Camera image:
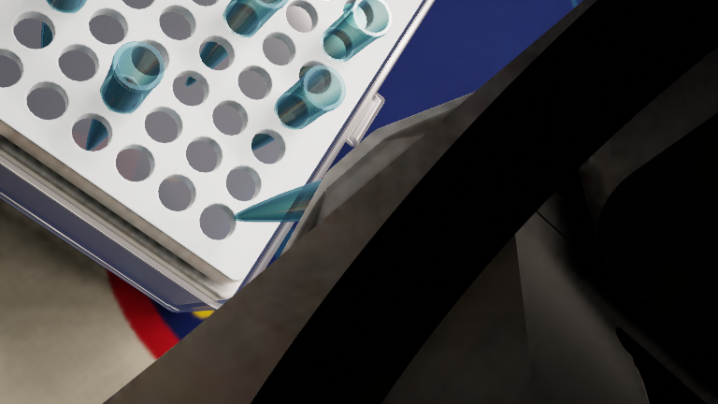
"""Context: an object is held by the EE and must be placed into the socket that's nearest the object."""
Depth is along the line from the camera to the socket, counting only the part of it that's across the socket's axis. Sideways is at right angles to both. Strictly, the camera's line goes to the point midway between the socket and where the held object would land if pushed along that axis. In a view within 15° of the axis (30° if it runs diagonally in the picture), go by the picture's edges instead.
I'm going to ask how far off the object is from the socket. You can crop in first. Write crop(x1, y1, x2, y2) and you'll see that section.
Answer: crop(170, 170, 310, 310)
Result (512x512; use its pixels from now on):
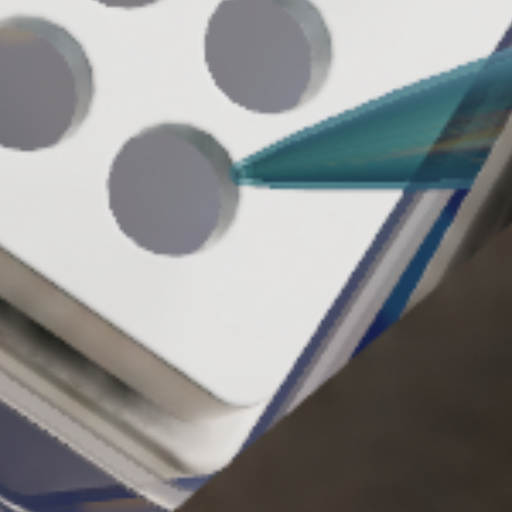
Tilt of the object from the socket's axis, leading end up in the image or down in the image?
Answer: up
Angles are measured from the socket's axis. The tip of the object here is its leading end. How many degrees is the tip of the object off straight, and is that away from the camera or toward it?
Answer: 2°, toward the camera
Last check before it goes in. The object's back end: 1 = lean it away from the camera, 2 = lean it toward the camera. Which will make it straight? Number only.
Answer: 2
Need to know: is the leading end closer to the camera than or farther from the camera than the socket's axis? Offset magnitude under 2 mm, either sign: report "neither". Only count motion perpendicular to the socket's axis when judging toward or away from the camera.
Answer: farther
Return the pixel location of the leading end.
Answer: (241, 173)
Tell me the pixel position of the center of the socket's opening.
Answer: (174, 189)
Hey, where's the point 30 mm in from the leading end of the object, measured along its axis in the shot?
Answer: (456, 130)
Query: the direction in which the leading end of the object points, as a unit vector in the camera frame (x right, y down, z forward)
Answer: [-0.48, 0.09, 0.87]
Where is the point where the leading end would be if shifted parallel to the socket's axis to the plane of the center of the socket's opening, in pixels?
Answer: (218, 185)
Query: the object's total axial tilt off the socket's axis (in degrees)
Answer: 6 deg
